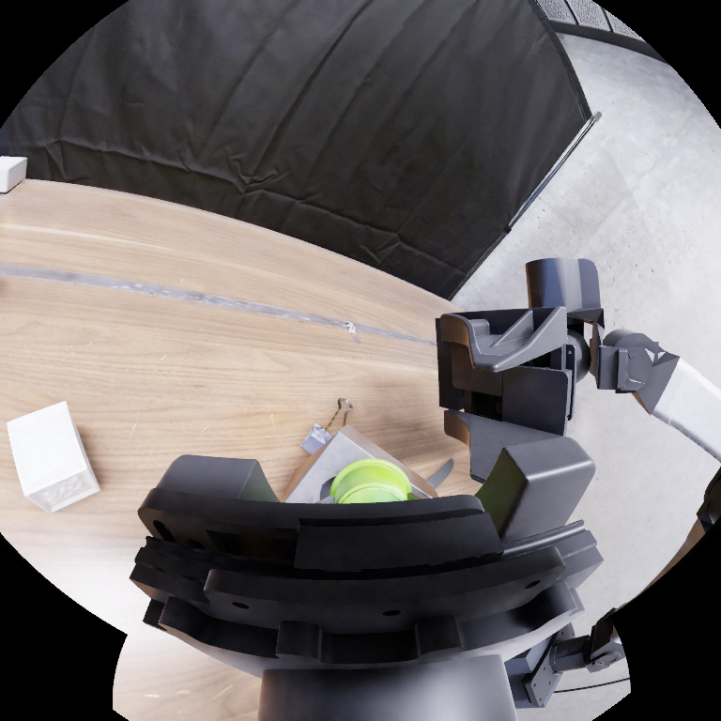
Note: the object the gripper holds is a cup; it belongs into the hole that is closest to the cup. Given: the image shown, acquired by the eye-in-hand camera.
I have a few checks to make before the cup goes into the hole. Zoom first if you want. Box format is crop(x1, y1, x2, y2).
crop(260, 390, 480, 610)
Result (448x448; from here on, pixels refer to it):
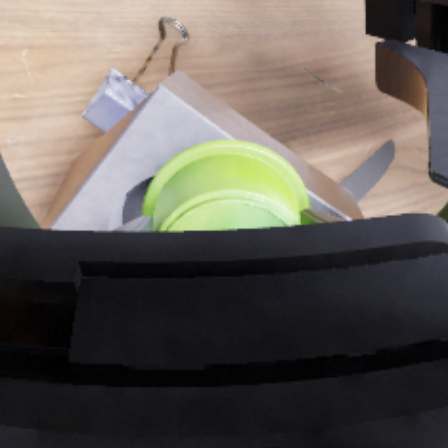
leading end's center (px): [226, 218]
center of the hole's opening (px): [189, 247]
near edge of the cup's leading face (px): [245, 140]
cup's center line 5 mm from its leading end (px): [226, 223]
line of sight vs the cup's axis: 20.9 degrees
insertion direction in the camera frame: [0.09, 0.11, 0.99]
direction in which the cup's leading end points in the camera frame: [0.00, 0.10, 1.00]
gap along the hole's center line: 3.0 mm
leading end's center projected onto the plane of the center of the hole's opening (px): [226, 214]
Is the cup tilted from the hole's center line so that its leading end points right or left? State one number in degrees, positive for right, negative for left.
-5.1
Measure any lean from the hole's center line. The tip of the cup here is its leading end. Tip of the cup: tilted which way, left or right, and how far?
5.1° to the left
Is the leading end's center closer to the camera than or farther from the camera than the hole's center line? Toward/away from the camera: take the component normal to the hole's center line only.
closer
